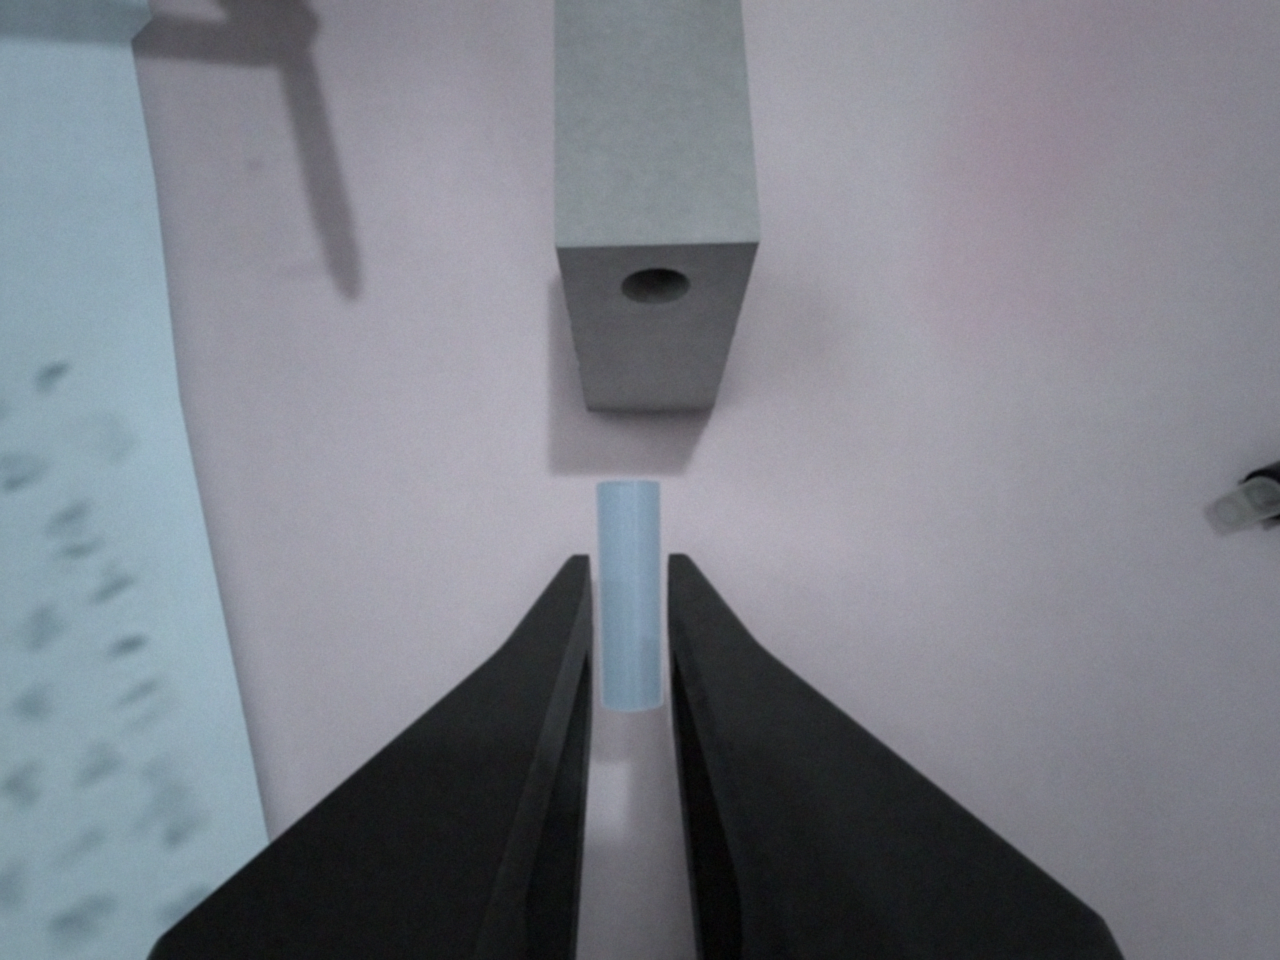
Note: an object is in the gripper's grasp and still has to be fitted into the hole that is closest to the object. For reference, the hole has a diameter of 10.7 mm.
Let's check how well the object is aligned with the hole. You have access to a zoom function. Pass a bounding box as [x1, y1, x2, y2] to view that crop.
[350, 240, 920, 810]
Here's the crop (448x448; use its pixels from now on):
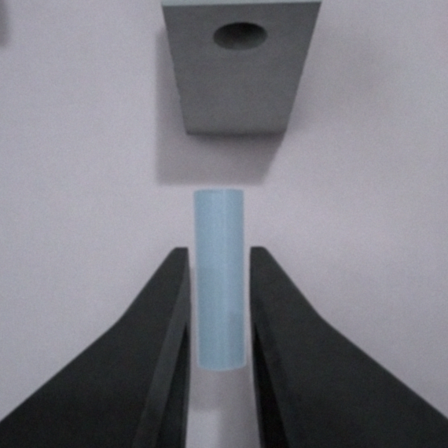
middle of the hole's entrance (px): (240, 36)
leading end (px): (218, 188)
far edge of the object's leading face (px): (218, 190)
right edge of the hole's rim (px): (267, 35)
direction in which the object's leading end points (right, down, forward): [-0.02, -1.00, 0.09]
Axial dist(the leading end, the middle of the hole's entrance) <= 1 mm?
no
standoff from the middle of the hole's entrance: 28 mm
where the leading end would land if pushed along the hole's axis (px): (214, 59)
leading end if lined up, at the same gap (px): (245, 174)
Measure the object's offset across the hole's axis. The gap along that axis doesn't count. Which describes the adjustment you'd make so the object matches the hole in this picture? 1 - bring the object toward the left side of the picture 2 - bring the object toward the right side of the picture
2
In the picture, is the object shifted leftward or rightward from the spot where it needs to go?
It's shifted leftward.
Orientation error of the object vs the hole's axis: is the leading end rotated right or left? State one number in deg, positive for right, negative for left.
1
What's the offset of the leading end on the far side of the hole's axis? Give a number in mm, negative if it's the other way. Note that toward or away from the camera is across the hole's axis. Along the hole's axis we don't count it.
9
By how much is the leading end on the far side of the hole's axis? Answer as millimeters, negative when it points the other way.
9
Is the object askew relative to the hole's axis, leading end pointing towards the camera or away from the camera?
towards
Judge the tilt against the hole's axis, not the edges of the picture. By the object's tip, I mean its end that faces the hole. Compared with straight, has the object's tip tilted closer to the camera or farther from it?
Closer to the camera.
